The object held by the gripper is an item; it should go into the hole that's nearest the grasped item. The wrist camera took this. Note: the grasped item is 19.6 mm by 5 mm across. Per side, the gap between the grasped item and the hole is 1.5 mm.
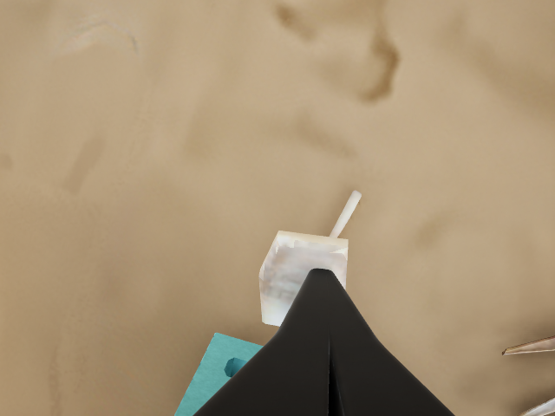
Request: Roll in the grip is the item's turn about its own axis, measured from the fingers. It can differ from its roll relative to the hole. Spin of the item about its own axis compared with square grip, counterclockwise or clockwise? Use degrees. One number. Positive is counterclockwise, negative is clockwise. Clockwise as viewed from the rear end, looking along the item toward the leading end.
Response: -3

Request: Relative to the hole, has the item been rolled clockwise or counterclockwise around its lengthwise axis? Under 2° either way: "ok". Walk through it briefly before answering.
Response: Across its leading end, its midline runs from (261, 317) to (317, 331)
Matched to the hole, that would run from (262, 316) to (317, 333)
So it's rolled about 5° counterclockwise
Answer: counterclockwise

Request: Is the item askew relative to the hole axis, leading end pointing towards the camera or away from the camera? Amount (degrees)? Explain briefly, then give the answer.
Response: Leading end at (289, 324)
20 mm back along its center line: (309, 261)
If it were straight, that would be at (309, 251)
The difference has a component of 7.9 px towards the camera
At about 2.16 px/mm, that's 7.9 / 2.16 = 3.7 mm
Its rear end leans asin(3.7 / 20) = 11° that way, so its leading end points away from the camera
Answer: 11° away

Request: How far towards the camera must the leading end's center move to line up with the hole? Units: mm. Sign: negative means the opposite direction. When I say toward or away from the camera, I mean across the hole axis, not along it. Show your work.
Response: Leading end at (289, 324), hole at (264, 376)
Gap along the axis ≈ 26.8 mm
Pushed straight in, it lands at (267, 407)
Its miss has a component of 28.9 px towards the camera
Scale that way ≈ 2.75 px/mm
Offset = 28.9 / 2.75 = 10.5 mm
Answer: -10.5
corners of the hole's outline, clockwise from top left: (229, 356), (305, 378), (301, 398), (221, 374)
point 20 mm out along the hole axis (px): (279, 318)
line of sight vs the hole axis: 48°
